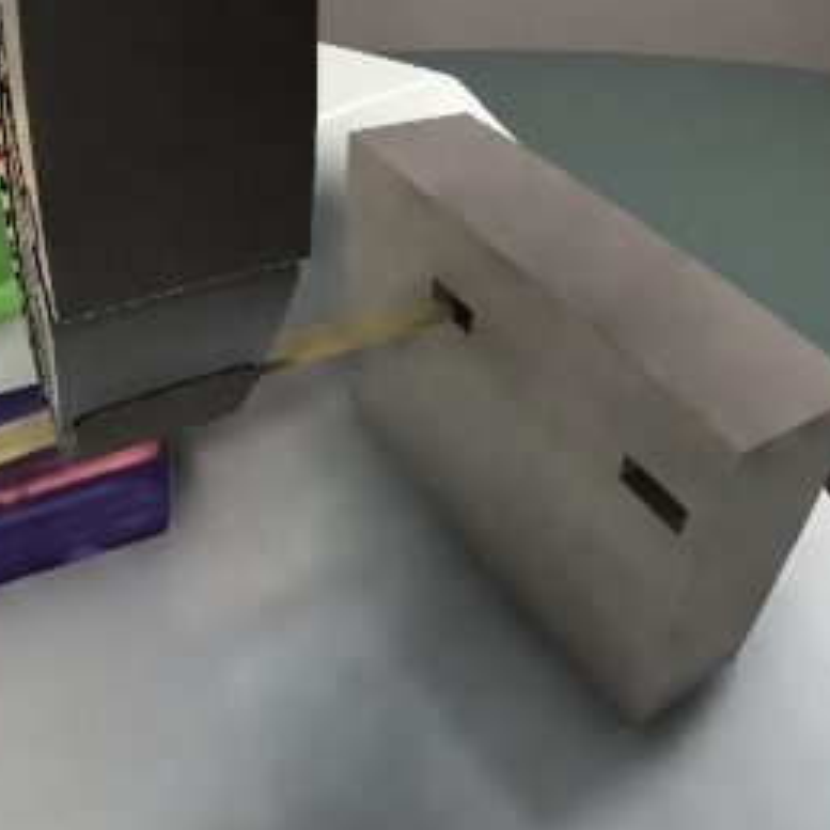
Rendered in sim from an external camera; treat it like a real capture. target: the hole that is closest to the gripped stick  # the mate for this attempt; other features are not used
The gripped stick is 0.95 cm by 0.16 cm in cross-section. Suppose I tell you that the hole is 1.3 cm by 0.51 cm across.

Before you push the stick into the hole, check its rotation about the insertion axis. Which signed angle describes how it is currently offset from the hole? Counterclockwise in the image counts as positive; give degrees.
+16°

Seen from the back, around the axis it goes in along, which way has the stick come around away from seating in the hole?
Counterclockwise

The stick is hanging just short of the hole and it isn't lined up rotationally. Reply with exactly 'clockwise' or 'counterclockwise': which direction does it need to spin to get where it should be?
clockwise

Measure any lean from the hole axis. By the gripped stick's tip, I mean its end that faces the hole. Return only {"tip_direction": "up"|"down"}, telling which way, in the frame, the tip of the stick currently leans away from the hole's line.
{"tip_direction": "down"}

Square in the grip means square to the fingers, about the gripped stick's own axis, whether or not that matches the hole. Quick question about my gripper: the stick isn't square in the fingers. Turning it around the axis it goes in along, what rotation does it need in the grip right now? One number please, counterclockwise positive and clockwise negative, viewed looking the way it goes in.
-19°

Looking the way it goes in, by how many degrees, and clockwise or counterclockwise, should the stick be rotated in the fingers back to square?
It should be rotated 19° clockwise back to square.

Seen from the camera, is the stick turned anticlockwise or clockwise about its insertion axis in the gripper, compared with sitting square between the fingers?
Anticlockwise
